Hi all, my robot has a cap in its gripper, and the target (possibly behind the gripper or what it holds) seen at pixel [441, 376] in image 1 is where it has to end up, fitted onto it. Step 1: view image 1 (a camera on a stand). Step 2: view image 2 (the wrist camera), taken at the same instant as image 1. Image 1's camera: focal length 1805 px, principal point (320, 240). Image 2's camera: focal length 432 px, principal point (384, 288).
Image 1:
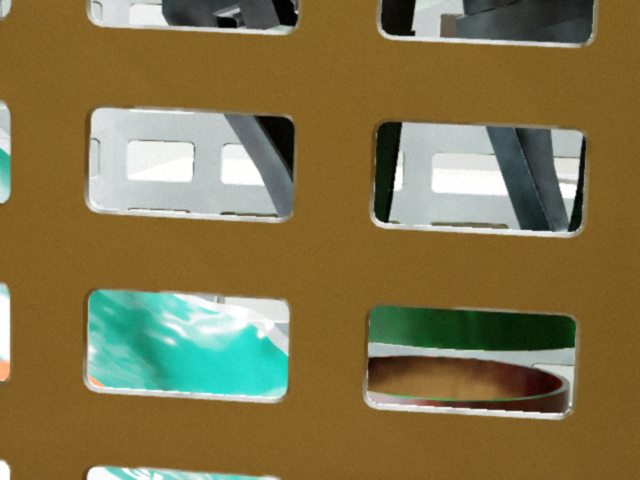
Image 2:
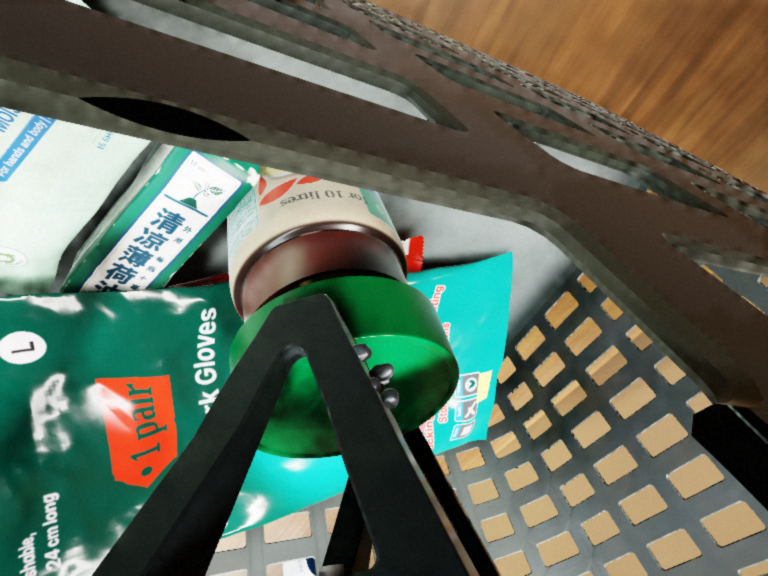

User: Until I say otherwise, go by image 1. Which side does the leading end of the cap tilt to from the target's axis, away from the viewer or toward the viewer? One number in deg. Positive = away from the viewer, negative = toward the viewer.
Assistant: -1

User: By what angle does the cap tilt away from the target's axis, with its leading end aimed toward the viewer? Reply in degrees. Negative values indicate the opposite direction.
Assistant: 1

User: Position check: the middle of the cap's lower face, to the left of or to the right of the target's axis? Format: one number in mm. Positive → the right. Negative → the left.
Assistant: 3.1

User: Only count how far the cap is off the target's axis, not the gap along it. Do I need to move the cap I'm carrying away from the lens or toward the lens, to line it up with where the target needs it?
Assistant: I need to move it toward the lens.

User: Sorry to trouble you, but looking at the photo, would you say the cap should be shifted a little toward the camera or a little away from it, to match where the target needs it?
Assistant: toward

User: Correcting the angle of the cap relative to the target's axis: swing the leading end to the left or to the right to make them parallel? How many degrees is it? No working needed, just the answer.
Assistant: 0°

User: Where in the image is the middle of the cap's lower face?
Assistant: (456, 330)

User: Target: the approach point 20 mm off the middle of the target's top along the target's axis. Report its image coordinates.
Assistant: (445, 290)

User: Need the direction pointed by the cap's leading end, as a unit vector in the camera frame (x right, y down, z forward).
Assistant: [-0.03, 1.00, 0.08]

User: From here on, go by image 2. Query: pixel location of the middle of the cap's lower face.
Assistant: (339, 350)

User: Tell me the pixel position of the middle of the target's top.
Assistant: (335, 331)

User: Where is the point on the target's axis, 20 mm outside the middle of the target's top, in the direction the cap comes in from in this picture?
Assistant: (347, 380)

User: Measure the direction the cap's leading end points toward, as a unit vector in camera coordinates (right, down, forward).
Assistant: [-0.25, -0.71, 0.66]

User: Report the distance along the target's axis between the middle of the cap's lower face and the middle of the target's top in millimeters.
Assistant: 10.6 mm

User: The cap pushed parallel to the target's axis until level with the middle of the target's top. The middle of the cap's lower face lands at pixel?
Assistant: (333, 325)

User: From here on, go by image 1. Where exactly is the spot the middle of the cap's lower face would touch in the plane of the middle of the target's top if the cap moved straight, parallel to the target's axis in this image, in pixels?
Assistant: (454, 375)
